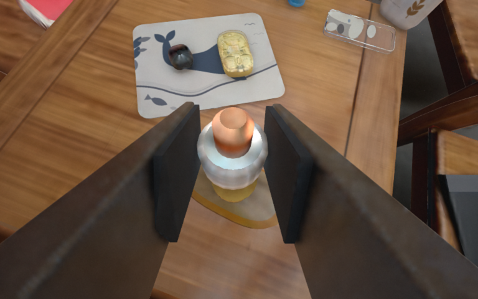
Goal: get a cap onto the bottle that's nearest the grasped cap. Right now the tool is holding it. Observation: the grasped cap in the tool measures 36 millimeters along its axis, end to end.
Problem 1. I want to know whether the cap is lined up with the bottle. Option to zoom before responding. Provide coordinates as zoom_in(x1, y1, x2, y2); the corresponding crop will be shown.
zoom_in(140, 100, 290, 250)
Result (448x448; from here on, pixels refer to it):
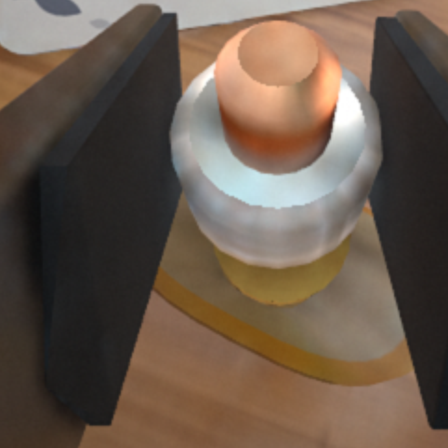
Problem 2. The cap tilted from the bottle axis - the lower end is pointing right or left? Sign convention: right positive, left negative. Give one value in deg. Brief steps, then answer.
Lower end at (277, 179)
30 mm back along its center line: (277, 82)
If it were straight, that would be at (281, 118)
The difference has a component of 4.1 px left
At about 8.12 px/mm, that's 4.1 / 8.12 = 0.5 mm
Its top leans asin(0.5 / 30) = 1° that way, so its lower end points right
So: 1
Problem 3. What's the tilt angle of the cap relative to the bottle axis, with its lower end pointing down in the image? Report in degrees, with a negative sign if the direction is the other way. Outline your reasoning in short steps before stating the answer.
Lower end at (277, 179)
30 mm back along its center line: (277, 82)
If it were straight, that would be at (281, 118)
The difference has a component of 37.2 px up in the image
At about 7.58 px/mm, that's 37.2 / 7.58 = 4.9 mm
Its top leans asin(4.9 / 30) = 9° that way, so its lower end points down in the image
So: 9
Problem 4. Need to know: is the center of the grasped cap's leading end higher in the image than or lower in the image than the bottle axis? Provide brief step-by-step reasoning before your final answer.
Lower end at (277, 179), bottle at (282, 230)
Gap along the axis ≈ 7.1 mm
Pushed straight on, it lands at (276, 188)
Its miss has a component of 41.6 px up in the image
Scale that way ≈ 5.45 px/mm
Offset = 41.6 / 5.45 = 7.6 mm
So: Higher
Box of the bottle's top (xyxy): [212, 162, 351, 302]
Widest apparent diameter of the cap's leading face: 180 px
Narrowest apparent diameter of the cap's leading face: 165 px
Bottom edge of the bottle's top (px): (281, 303)
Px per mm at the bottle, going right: 5.6
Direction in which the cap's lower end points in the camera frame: [-0.03, 0.45, 0.89]
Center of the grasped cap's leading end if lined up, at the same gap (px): (283, 223)
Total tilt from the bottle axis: 9 deg
